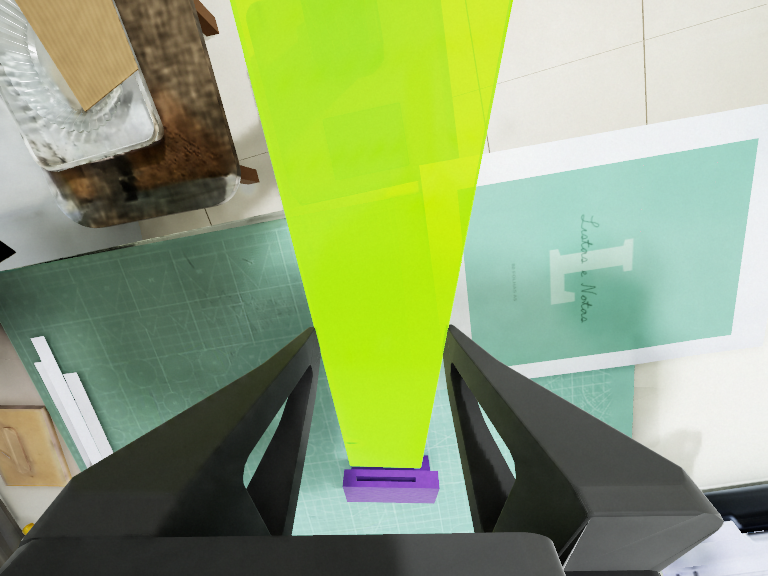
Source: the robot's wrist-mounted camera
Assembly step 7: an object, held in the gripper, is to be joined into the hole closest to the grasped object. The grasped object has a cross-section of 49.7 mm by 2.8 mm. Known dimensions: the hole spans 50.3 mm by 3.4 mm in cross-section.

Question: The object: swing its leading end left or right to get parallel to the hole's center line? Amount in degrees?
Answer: 0 deg

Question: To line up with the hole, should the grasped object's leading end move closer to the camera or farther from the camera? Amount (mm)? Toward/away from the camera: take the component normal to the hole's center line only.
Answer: 7.4 mm farther

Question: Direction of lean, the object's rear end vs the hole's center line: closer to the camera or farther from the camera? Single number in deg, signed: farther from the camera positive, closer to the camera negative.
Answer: -1

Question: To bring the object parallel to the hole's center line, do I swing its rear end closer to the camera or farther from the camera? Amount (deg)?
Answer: 1 deg farther

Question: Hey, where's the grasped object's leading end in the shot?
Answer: (385,465)

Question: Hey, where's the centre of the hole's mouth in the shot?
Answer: (385,479)

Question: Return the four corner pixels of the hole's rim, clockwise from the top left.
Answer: (356,476), (415,477), (415,481), (355,480)

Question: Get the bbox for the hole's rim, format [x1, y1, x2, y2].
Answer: [355, 476, 415, 481]

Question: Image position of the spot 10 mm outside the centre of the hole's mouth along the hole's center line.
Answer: (385,474)

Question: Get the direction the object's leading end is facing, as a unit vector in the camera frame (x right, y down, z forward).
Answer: [0.01, 0.74, 0.67]

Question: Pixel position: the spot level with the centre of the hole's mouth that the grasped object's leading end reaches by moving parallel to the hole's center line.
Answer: (385,489)
